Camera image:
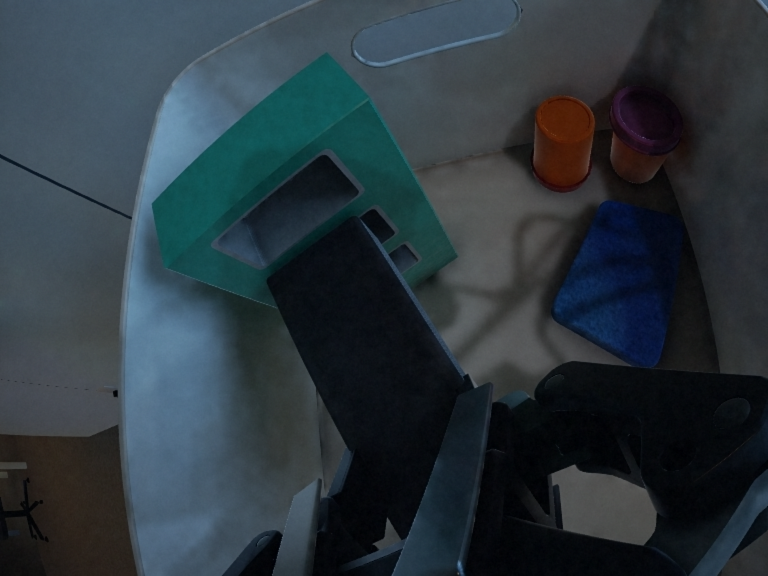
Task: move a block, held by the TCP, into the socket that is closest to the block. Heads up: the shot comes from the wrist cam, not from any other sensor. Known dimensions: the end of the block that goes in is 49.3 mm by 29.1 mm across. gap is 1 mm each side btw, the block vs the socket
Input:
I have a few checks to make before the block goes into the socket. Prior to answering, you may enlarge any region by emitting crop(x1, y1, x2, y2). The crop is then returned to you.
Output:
crop(120, 80, 540, 500)
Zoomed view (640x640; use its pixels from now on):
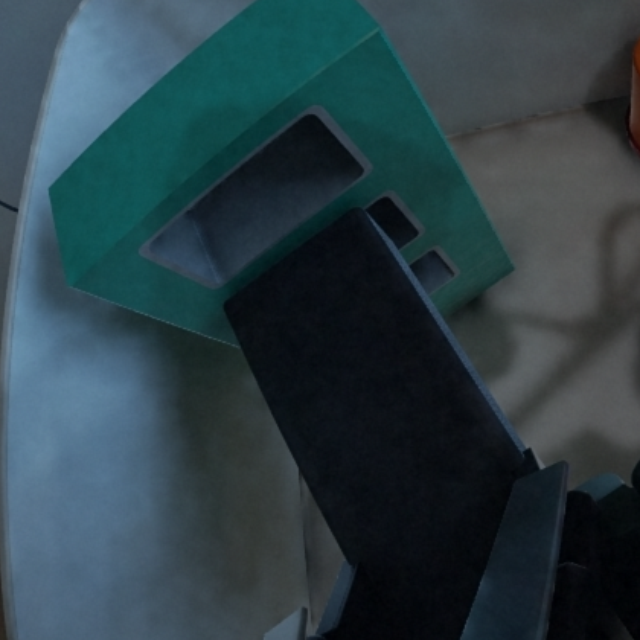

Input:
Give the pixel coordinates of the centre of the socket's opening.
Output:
[337, 264]

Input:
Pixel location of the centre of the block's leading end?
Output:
[307, 268]

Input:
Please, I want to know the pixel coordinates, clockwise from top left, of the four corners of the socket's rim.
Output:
[247, 298], [386, 194], [420, 233], [298, 322]

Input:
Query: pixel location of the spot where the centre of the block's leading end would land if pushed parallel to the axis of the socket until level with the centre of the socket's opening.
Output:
[306, 266]

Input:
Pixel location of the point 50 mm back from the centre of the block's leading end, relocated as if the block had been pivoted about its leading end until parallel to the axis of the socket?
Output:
[386, 412]

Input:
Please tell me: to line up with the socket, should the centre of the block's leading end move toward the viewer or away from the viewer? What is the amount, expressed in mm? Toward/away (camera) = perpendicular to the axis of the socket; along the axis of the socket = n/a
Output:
Away, 7.7 mm

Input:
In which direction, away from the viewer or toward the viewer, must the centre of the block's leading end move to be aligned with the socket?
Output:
Away

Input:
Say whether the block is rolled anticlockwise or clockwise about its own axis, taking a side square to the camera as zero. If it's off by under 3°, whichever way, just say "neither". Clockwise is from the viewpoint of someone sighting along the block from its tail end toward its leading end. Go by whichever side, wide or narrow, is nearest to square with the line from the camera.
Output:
Anticlockwise

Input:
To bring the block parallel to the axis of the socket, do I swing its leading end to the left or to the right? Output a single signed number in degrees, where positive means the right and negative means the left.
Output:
1

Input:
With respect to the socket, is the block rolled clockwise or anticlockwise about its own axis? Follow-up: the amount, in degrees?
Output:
Clockwise, 2°
